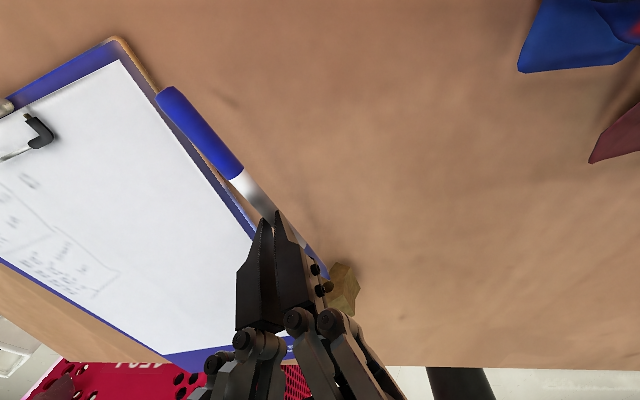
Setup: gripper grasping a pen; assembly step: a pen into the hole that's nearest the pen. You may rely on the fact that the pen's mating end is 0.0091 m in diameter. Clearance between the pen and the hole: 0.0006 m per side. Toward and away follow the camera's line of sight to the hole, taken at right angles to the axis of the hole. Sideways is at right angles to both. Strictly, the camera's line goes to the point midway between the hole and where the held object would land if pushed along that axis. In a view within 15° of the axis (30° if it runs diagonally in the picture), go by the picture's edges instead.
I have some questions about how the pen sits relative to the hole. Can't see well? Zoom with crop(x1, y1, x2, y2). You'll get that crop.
crop(300, 220, 400, 320)
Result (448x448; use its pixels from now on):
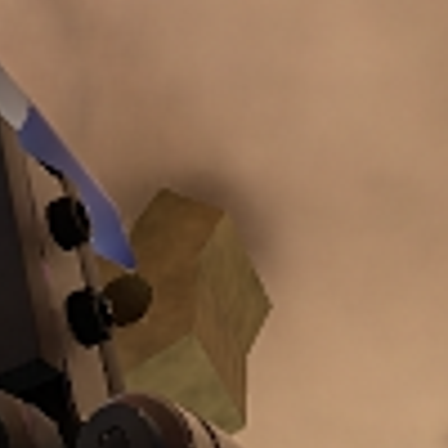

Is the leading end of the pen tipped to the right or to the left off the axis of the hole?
right

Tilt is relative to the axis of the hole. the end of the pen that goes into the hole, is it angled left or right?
right

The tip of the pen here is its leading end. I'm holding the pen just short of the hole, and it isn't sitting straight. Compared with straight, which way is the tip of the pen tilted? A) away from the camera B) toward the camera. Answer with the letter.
A

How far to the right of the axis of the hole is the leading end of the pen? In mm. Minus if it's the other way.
4

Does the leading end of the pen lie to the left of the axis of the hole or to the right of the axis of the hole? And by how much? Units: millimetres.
4 mm right

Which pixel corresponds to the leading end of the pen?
[133, 266]

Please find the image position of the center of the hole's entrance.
[124, 300]

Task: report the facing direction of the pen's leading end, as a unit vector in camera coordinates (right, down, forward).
[0.44, 0.66, 0.61]

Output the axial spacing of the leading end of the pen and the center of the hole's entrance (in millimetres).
6

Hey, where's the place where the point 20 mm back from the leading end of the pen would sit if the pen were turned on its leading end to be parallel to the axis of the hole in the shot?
[92, 195]

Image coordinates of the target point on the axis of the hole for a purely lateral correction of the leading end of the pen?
[113, 281]

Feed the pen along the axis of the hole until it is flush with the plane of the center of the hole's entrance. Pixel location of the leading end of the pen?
[144, 285]
